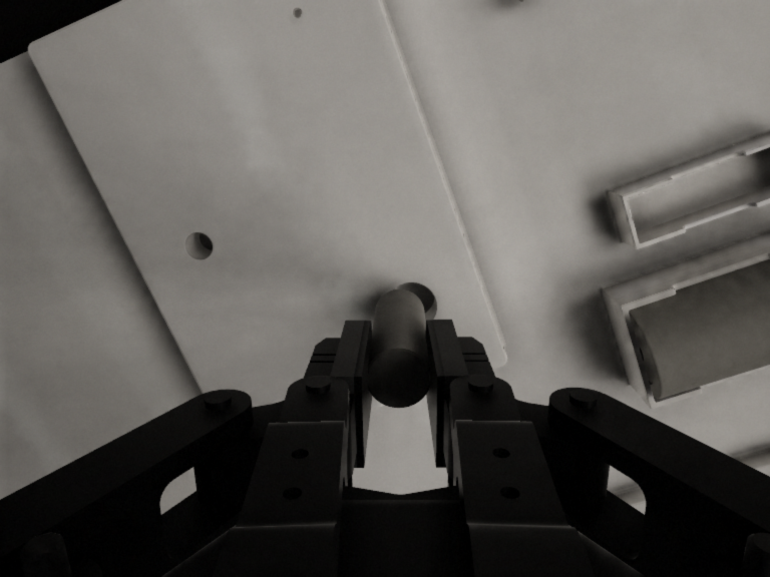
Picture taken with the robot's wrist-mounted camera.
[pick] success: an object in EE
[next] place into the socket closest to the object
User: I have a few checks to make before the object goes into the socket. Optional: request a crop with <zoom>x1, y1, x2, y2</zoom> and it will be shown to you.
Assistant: <zoom>340, 260, 480, 400</zoom>
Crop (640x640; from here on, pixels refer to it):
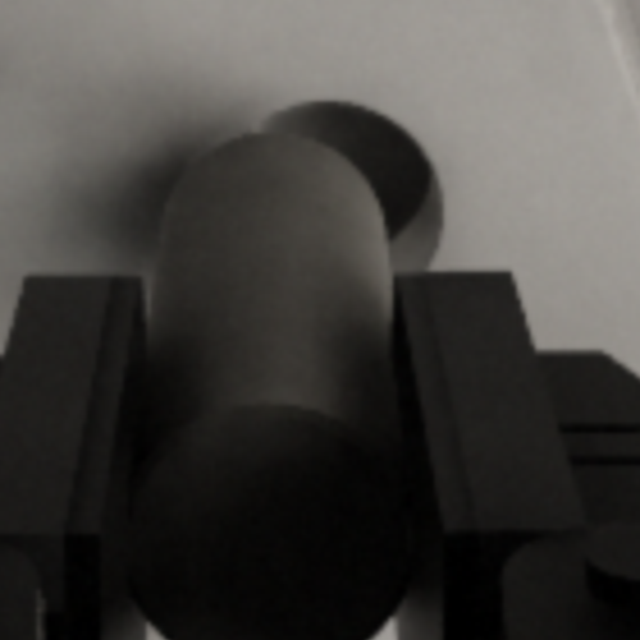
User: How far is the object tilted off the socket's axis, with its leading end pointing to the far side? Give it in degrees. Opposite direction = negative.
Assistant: -1
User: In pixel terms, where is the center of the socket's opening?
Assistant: (325, 214)
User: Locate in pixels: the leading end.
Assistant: (272, 238)
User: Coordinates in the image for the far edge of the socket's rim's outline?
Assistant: (323, 323)
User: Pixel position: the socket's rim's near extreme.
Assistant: (328, 101)
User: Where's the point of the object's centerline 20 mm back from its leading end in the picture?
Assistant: (271, 343)
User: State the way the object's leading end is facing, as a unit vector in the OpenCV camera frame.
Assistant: [0.03, -0.29, 0.96]
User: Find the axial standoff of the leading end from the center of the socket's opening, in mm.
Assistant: 6.4 mm
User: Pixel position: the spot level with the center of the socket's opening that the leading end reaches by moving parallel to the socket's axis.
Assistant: (274, 210)
